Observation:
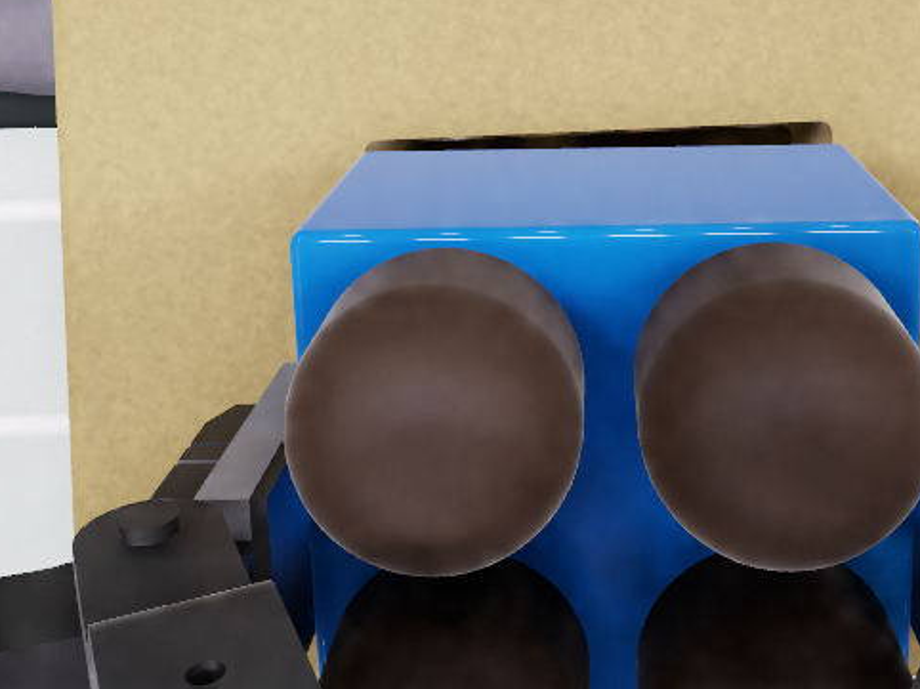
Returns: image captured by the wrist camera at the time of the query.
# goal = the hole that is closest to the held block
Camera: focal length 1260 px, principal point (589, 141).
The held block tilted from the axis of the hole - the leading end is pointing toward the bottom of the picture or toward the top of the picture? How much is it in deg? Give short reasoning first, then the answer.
Leading end at (606, 378)
50 mm back along its center line: (613, 586)
If it were straight, that would be at (611, 478)
The difference has a component of 111.8 px toward the bottom of the picture
At about 10.98 px/mm, that's 111.8 / 10.98 = 10.2 mm
Its rear end leans asin(10.2 / 50) = 12° that way, so its leading end points toward the top of the picture
Final answer: up, 12 deg
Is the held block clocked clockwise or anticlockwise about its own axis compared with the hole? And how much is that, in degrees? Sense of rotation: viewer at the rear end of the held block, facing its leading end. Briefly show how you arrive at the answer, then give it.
Across its leading end, its midline runs from (370, 381) to (842, 374)
Matched to the hole, that would run from (371, 387) to (842, 368)
So it's rolled about 2° clockwise
Final answer: clockwise, 2 deg
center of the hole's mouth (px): (608, 364)
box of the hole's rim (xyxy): [364, 120, 852, 609]
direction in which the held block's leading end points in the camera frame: [0.00, -0.20, 0.98]
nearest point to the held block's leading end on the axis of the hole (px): (608, 374)
